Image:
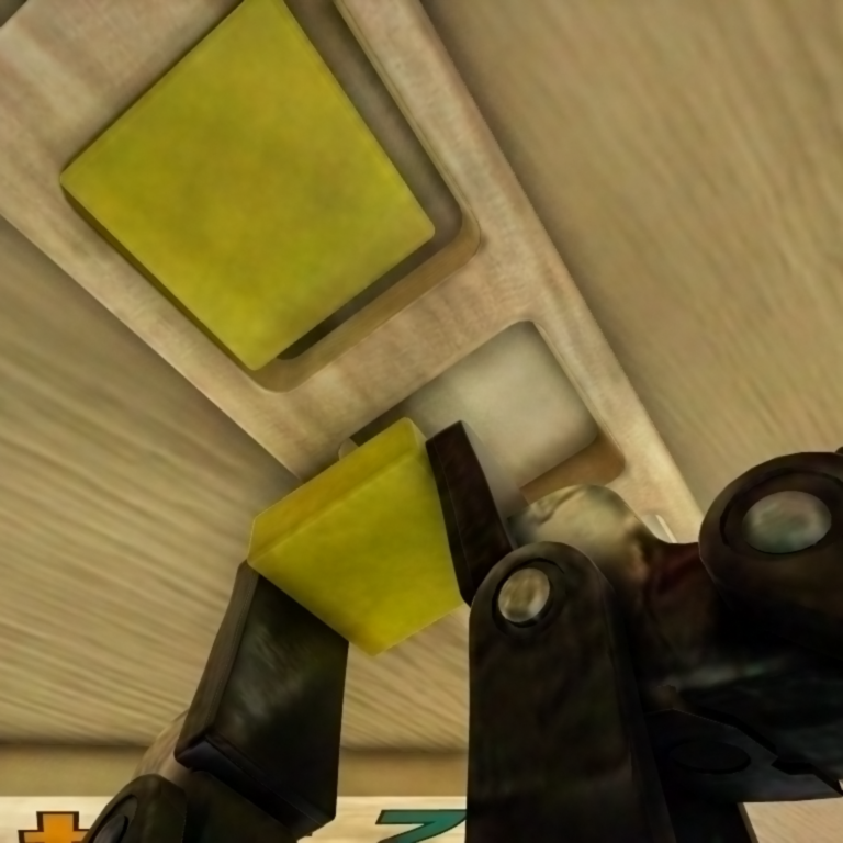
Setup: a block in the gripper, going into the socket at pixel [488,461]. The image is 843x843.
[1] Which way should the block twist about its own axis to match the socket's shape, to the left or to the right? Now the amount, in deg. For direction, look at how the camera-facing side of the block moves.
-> 1° left
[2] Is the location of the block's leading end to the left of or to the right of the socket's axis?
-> Left
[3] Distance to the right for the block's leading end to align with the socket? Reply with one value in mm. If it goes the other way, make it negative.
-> 20.2
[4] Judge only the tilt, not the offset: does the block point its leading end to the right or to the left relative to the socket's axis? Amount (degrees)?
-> 0°
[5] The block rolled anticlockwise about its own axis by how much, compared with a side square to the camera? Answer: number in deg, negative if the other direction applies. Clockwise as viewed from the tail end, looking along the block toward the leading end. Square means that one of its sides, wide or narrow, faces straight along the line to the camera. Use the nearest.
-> 31
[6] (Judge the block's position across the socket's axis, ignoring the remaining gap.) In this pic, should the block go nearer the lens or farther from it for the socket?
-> Nearer
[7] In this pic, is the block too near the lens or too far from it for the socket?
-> Too far
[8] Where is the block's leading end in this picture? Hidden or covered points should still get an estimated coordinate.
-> (384, 523)
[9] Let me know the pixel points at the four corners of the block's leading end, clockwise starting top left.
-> (251, 517), (406, 411), (505, 529), (367, 612)
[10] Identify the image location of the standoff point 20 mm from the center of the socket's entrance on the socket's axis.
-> (522, 541)
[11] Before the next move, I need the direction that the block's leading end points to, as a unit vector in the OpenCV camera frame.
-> [-0.14, -0.50, 0.85]
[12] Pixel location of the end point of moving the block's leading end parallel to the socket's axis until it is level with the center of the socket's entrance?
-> (383, 512)
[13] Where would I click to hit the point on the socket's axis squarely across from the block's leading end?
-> (493, 471)
